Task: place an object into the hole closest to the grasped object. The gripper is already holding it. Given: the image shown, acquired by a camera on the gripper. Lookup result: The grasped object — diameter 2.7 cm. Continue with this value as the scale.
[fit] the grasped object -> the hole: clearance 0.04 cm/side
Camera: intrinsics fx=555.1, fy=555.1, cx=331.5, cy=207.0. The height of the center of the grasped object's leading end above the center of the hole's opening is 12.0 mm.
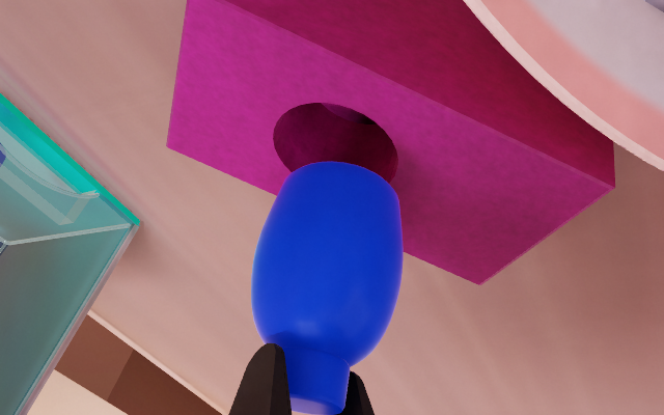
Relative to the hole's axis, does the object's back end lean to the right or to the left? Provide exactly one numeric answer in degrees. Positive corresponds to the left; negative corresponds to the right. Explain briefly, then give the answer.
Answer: Leading end at (341, 193)
30 mm back along its center line: (314, 339)
If it were straight, that would be at (294, 329)
The difference has a component of 23.1 px to the right
At about 5.94 px/mm, that's 23.1 / 5.94 = 3.9 mm
Its back end leans asin(3.9 / 30) = 7° that way, so its leading end points to the left
=> -7
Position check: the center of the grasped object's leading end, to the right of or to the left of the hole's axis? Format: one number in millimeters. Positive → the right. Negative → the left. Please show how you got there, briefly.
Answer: Leading end at (341, 193), hole at (334, 153)
Gap along the axis ≈ 12.0 mm
Pushed straight in, it lands at (355, 151)
Its miss has a component of 19.4 px to the right
Scale that way ≈ 4.7 px/mm
Offset = 19.4 / 4.7 = 4.1 mm
=> 4.1
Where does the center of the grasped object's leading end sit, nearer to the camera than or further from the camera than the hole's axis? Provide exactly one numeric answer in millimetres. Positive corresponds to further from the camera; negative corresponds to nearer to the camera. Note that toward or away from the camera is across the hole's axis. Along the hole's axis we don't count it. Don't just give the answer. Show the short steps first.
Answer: Leading end at (341, 193), hole at (334, 153)
Gap along the axis ≈ 12.0 mm
Pushed straight in, it lands at (355, 151)
Its miss has a component of 9.1 px nearer to the camera
Scale that way ≈ 3.15 px/mm
Offset = 9.1 / 3.15 = 2.9 mm
=> -2.9
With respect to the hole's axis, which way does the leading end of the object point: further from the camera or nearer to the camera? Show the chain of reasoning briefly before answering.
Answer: Leading end at (341, 193)
30 mm back along its center line: (314, 339)
If it were straight, that would be at (294, 329)
The difference has a component of 5.6 px further from the camera
At about 2.39 px/mm, that's 5.6 / 2.39 = 2.3 mm
Its back end leans asin(2.3 / 30) = 4° that way, so its leading end points nearer to the camera
=> Nearer
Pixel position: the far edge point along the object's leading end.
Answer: (329, 221)
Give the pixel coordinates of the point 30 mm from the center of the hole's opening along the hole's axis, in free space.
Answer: (291, 268)
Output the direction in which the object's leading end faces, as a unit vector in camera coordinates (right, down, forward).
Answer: [0.16, -0.84, 0.52]
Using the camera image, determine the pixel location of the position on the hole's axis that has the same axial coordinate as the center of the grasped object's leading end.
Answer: (318, 195)
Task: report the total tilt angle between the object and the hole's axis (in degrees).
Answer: 9
